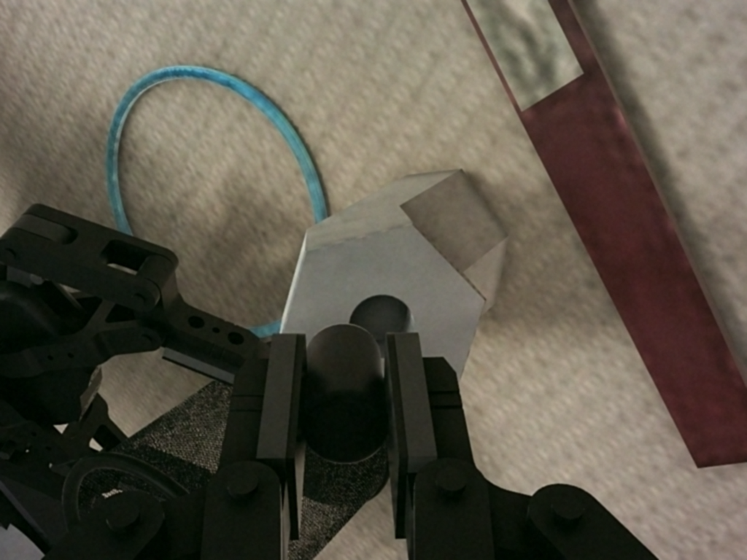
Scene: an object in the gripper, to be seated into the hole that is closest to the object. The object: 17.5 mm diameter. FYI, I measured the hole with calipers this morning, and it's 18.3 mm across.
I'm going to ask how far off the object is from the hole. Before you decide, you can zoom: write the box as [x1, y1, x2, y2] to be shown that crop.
[210, 220, 500, 510]
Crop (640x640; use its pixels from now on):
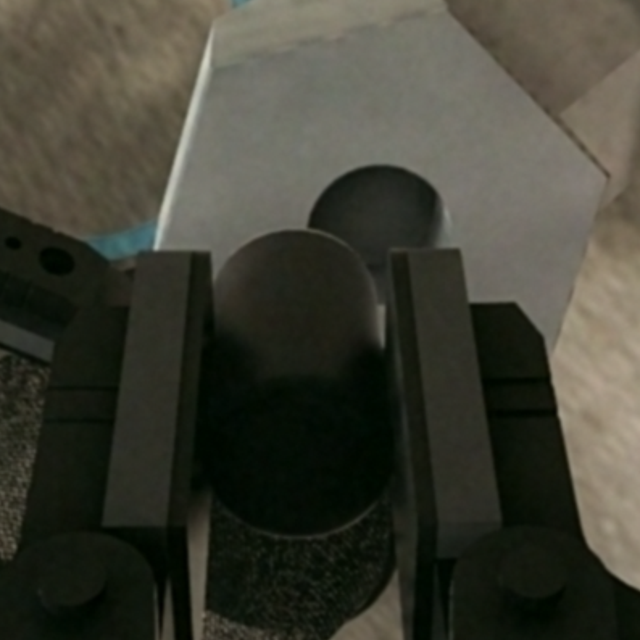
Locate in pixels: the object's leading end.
(293, 295)
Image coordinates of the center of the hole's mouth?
(379, 235)
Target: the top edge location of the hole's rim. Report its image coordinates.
(379, 164)
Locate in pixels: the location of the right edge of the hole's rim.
(451, 234)
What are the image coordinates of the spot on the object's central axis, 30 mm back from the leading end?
(300, 456)
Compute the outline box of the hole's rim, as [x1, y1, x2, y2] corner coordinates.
[306, 164, 451, 305]
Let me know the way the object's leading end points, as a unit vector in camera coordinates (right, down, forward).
[-0.05, -0.41, 0.91]
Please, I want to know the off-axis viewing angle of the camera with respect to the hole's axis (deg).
16°
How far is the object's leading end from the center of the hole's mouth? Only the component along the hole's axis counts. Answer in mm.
35.5 mm
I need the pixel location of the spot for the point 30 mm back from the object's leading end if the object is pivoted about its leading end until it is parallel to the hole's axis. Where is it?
(302, 391)
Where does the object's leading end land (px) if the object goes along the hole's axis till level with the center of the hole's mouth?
(285, 213)
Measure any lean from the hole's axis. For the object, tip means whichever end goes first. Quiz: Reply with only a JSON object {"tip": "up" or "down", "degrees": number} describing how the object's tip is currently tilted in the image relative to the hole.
{"tip": "up", "degrees": 13}
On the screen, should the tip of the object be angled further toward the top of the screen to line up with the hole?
No
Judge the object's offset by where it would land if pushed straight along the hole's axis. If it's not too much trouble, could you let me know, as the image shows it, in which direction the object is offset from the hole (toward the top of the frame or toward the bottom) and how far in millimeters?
Toward the top of the frame, 3.0 mm
